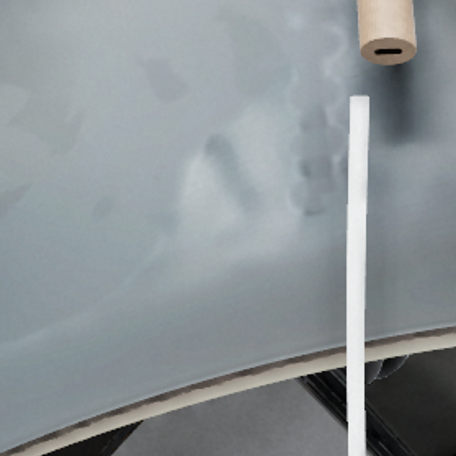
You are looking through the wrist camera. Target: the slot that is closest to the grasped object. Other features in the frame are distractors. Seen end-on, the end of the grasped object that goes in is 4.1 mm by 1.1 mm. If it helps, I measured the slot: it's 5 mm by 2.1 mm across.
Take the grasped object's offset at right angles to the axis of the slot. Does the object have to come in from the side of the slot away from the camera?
Yes

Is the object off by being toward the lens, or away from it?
Away from the lens, 4 mm.

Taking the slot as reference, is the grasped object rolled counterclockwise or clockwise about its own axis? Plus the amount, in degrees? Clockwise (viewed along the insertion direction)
Unclear from this view: somewhere between 18° clockwise and 16° counterclockwise. I'd look again from closer, or from another side.

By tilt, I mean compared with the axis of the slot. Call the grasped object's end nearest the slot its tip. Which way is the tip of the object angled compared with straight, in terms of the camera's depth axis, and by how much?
Toward the camera, 16°

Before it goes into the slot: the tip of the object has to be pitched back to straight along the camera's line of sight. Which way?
Away from the lens

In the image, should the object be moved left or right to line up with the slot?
Right

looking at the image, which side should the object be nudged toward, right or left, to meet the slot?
right

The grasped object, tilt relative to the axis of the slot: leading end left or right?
Right

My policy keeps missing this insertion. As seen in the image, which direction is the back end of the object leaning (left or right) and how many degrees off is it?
Left, 2 degrees
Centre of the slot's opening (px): [388, 51]
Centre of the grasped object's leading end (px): [359, 96]
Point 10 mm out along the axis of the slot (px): [390, 91]

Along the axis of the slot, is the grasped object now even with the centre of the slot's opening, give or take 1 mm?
No
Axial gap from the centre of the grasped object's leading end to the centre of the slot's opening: 8 mm
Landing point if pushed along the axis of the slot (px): [358, 64]
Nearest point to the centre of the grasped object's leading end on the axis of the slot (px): [390, 84]
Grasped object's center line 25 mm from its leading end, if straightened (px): [364, 206]
